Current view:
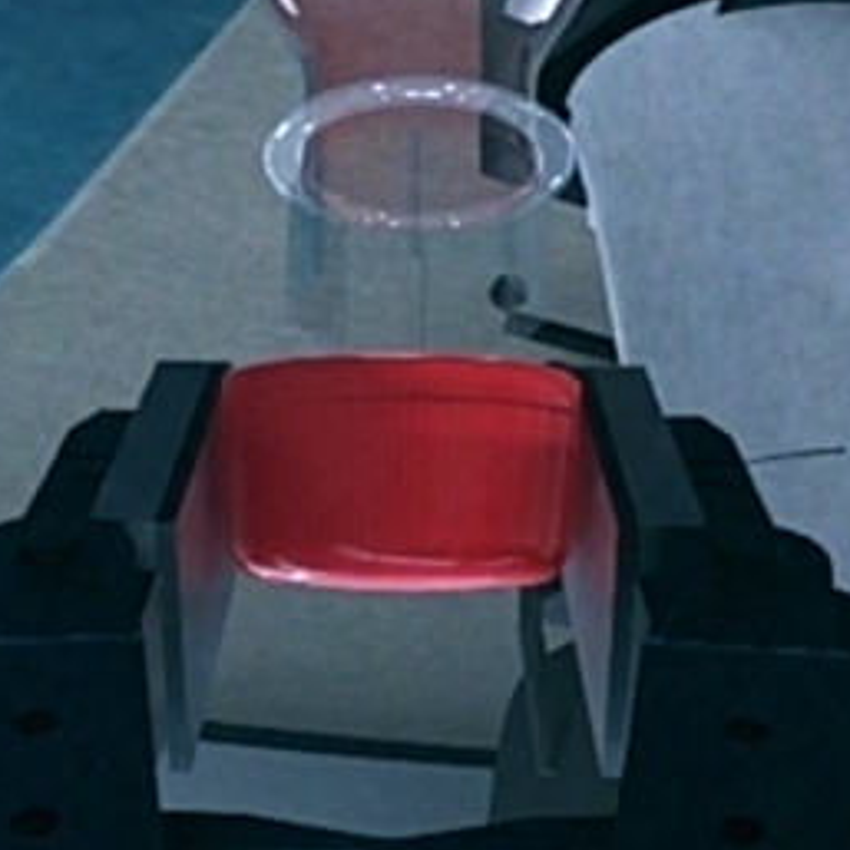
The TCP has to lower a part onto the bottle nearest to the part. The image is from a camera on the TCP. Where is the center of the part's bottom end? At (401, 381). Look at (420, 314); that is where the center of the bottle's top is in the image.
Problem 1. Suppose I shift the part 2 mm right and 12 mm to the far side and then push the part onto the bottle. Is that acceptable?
No. Swing the part's tail end 13.1° to the near side, pivoting on its leading end. Then make that move, and push it straight on.
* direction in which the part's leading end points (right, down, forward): [0.00, -0.96, 0.28]
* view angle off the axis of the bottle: 66.4°
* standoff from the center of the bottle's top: 12 mm
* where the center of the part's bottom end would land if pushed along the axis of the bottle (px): (401, 263)
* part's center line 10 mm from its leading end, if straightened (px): (400, 488)
